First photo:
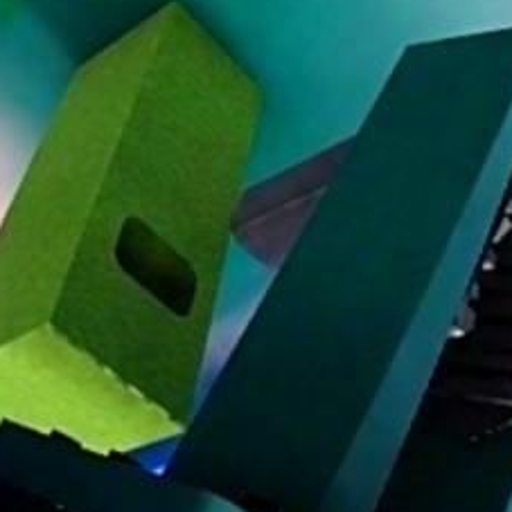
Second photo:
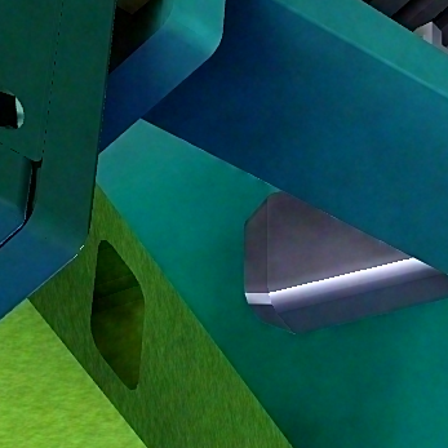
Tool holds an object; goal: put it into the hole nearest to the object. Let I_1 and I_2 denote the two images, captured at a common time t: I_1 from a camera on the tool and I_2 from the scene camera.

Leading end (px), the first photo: [256, 240]
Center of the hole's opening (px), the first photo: [157, 266]
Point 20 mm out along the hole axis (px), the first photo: [239, 225]
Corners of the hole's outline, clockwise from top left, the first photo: [128, 208], [200, 272], [187, 324], [110, 259]
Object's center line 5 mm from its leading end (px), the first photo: [279, 229]
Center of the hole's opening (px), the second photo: [118, 314]
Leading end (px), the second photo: [256, 271]
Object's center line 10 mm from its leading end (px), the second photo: [327, 253]
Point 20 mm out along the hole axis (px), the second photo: [251, 271]
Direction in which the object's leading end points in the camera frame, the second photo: [-0.93, 0.21, 0.32]
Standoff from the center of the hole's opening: 22.0 mm
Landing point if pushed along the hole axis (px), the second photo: [108, 318]
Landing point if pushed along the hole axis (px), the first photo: [165, 284]
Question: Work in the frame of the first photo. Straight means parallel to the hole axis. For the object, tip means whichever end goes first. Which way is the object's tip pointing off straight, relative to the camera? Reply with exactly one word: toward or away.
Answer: toward
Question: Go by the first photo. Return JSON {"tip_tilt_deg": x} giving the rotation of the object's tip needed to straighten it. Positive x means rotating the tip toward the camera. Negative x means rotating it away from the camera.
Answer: {"tip_tilt_deg": -3}
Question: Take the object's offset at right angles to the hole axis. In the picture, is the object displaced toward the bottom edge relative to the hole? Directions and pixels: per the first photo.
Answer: Yes
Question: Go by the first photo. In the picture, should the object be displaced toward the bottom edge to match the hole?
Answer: No
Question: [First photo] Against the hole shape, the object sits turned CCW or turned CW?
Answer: CCW
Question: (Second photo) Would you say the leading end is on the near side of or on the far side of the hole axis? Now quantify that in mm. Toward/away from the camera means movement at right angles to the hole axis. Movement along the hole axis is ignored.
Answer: 3.7 mm to the near side
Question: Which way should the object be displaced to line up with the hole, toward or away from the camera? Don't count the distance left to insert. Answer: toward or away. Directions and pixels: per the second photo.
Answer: away
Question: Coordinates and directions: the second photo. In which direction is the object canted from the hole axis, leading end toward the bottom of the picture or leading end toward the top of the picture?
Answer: Up
